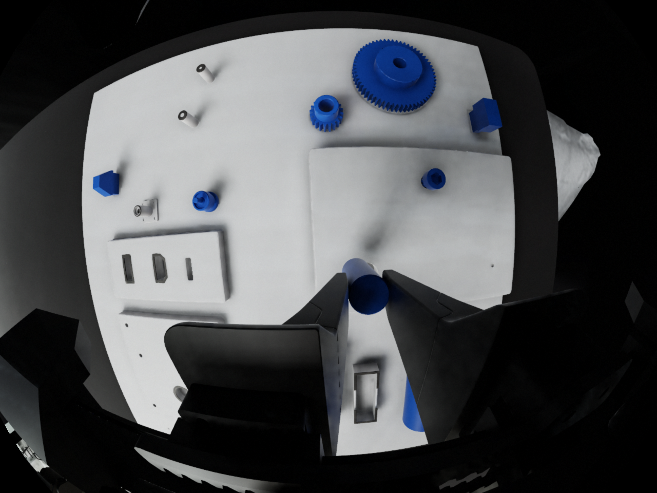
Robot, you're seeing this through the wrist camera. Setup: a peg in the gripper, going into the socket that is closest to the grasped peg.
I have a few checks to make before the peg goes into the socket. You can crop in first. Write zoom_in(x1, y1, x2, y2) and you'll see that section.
zoom_in(280, 220, 380, 320)
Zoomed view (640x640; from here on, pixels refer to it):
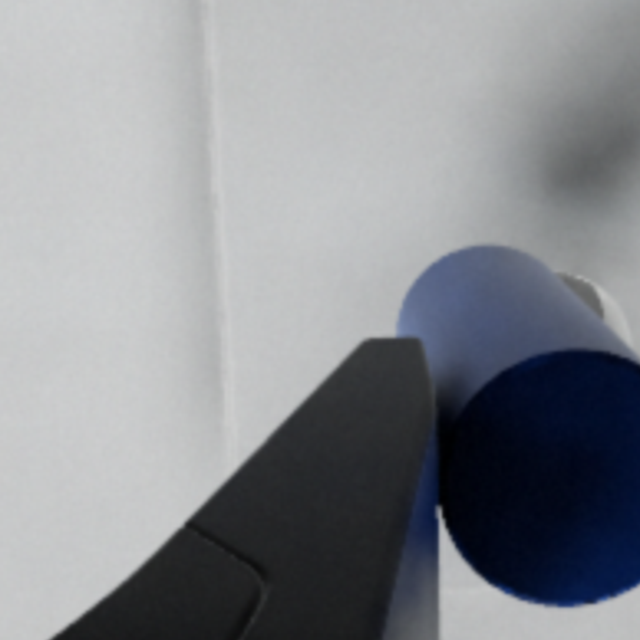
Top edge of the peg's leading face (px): (487, 243)

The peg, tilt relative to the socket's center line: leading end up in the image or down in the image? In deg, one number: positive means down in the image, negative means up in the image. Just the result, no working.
2

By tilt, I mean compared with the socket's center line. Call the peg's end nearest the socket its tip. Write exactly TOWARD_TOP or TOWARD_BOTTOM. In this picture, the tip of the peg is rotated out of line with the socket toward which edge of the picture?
TOWARD_BOTTOM
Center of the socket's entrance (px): (546, 356)
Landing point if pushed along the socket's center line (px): (471, 304)
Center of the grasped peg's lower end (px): (486, 333)
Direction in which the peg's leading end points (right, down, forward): [0.00, -0.08, 1.00]

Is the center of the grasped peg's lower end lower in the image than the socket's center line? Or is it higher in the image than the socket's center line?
Higher

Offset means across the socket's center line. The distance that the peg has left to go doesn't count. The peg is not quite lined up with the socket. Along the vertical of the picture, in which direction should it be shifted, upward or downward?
Downward
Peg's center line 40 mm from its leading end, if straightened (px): (553, 459)
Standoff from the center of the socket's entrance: 13.5 mm
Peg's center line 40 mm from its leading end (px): (551, 443)
